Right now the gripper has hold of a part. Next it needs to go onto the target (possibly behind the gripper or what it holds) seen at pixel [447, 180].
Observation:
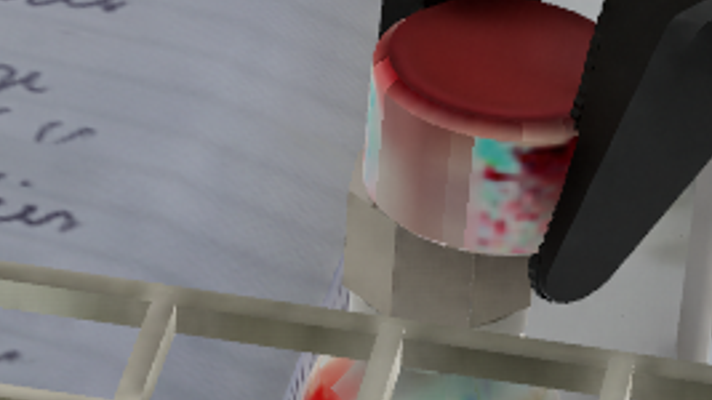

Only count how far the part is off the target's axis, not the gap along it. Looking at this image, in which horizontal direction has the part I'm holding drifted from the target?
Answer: To the right.
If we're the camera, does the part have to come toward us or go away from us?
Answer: away from us
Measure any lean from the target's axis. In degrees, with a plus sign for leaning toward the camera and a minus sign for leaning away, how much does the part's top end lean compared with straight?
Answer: +2°
